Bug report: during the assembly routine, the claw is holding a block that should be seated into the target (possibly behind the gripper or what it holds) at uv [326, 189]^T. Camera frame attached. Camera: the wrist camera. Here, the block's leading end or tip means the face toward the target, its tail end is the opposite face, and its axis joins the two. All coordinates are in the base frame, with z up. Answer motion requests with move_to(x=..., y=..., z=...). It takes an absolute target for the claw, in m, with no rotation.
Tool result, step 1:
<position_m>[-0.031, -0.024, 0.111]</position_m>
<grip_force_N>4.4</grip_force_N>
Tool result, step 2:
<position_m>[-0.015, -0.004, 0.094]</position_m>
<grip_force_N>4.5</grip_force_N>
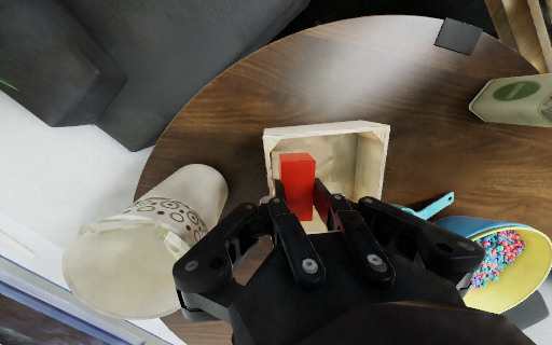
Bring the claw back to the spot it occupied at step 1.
move_to(x=-0.031, y=-0.024, z=0.111)

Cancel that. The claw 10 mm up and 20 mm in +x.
move_to(x=0.005, y=-0.004, z=0.104)
